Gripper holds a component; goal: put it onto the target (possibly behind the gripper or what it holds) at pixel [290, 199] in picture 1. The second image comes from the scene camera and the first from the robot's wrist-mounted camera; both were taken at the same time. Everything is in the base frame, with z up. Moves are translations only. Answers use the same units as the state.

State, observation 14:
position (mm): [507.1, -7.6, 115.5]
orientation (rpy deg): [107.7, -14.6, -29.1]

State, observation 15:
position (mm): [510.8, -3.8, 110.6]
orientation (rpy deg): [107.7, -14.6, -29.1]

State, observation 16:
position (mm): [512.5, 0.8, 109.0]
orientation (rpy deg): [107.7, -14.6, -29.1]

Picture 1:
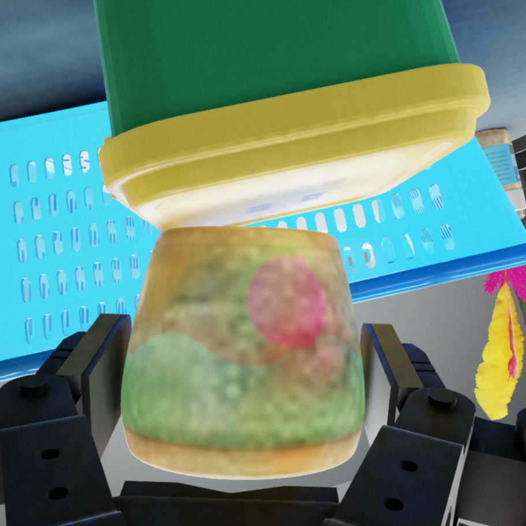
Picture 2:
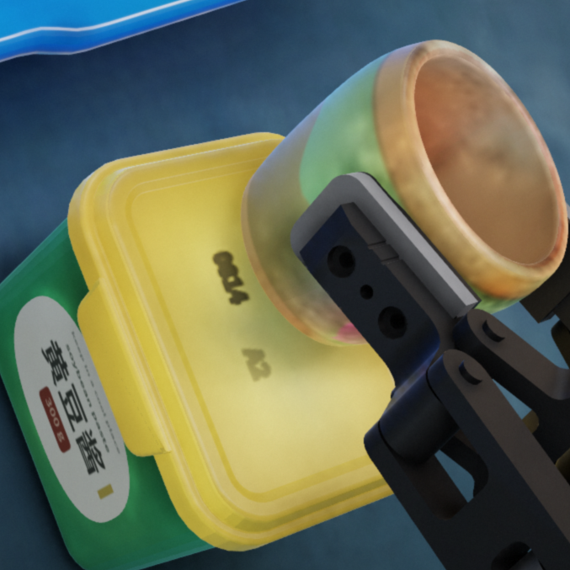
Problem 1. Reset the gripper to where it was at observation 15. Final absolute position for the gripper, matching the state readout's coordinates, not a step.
[510.8, -3.8, 110.6]

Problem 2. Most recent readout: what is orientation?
[107.7, -14.6, -29.1]

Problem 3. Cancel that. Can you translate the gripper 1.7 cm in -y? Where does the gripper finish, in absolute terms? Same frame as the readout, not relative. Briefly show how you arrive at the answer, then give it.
Now at [512.5, 0.8, 109.0]
Move by [0.0, -17.0, 0.0]
x: 512.5 + 0.0 = 512.5
y: 0.8 - 17.0 = -16.2
z: 109.0 + 0.0 = 109.0
=> [512.5, -16.2, 109.0]
